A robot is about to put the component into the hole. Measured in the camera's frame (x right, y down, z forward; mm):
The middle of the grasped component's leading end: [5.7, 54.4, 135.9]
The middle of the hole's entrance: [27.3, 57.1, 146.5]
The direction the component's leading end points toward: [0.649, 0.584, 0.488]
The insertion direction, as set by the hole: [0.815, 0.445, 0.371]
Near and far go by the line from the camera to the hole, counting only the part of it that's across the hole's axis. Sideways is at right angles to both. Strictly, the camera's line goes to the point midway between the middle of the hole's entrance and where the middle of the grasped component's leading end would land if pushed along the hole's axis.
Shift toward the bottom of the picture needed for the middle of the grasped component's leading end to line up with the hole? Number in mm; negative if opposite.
-8.2
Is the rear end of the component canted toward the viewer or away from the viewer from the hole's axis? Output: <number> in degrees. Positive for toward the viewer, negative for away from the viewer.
11
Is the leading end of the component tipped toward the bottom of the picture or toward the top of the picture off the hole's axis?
down
